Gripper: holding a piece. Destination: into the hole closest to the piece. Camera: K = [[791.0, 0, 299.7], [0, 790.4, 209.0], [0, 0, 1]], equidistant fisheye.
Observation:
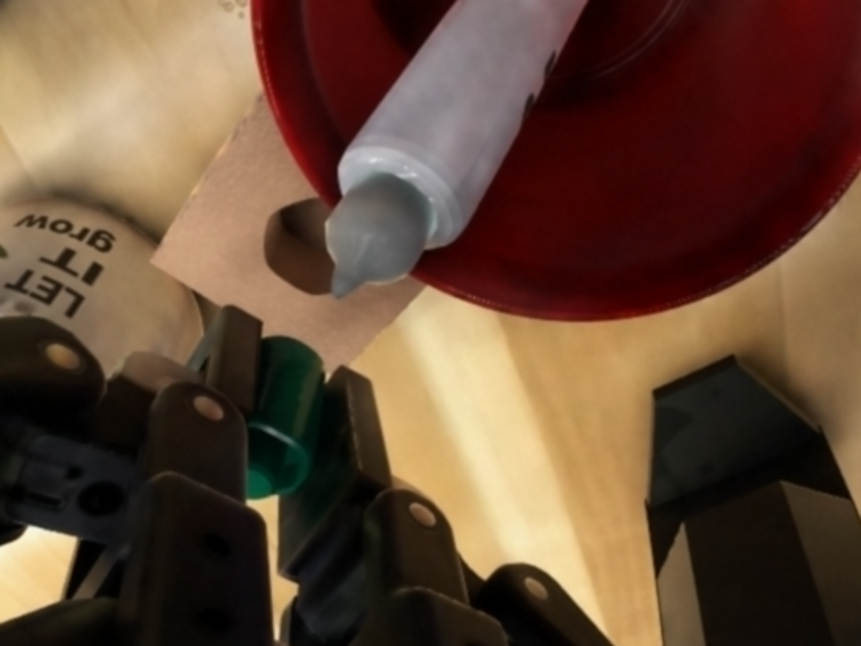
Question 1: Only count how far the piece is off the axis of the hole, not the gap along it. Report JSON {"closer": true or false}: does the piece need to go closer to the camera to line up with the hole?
{"closer": true}
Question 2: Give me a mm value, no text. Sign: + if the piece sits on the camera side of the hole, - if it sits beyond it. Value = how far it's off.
-7.7
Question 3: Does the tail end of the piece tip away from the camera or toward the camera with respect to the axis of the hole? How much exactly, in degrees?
away, 1°
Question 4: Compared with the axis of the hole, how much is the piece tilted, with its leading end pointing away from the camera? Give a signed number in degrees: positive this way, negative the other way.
-1
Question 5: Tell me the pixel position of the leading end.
(283, 368)
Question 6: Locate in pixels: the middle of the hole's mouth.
(317, 248)
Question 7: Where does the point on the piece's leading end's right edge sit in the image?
(326, 380)
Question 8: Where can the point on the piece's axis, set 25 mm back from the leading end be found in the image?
(251, 472)
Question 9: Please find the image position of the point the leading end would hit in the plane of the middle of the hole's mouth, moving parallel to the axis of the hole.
(309, 278)
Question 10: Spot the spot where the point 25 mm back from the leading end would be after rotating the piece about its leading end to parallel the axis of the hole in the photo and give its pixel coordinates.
(253, 470)
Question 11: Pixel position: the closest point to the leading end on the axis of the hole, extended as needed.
(291, 336)
